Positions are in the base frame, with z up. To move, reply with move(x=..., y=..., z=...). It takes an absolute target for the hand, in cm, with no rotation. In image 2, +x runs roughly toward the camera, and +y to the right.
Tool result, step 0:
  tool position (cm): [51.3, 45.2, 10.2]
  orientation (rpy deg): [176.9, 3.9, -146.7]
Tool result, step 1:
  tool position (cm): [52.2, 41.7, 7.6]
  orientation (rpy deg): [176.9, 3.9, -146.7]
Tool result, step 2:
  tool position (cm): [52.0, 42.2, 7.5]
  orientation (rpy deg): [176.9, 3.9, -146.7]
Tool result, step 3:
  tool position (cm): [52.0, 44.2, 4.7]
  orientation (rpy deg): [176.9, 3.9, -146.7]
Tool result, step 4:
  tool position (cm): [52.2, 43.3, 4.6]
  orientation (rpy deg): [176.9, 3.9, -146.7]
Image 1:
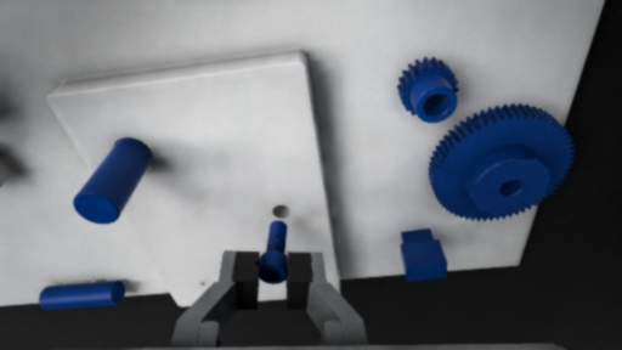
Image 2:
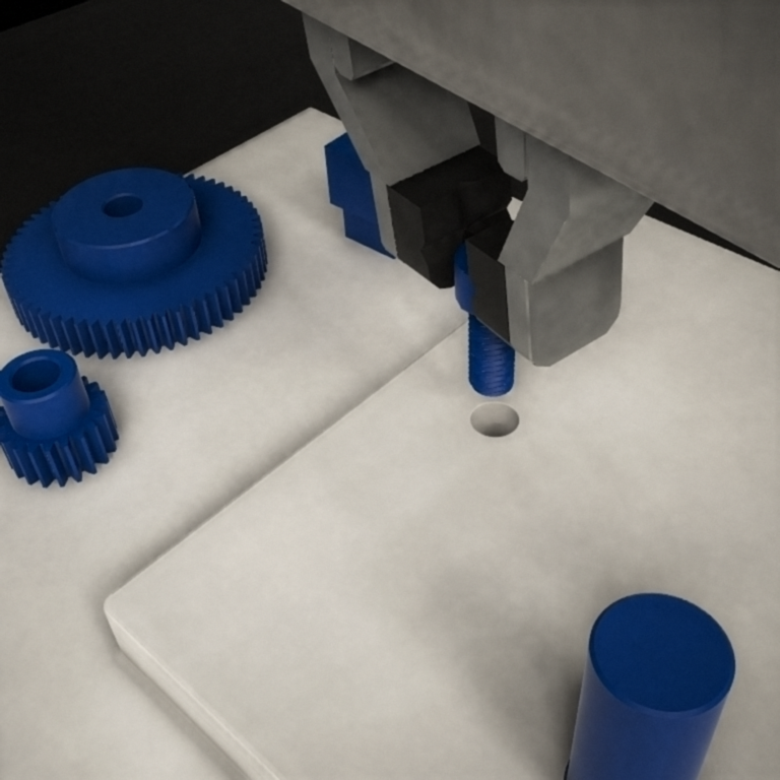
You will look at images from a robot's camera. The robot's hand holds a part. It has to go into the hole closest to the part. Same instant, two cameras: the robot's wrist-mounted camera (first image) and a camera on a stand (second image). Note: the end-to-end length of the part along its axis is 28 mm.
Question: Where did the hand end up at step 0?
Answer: [51.3, 45.2, 10.2]

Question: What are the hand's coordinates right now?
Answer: [52.2, 43.3, 4.6]

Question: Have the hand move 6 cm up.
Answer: move(x=52.2, y=43.3, z=10.6)
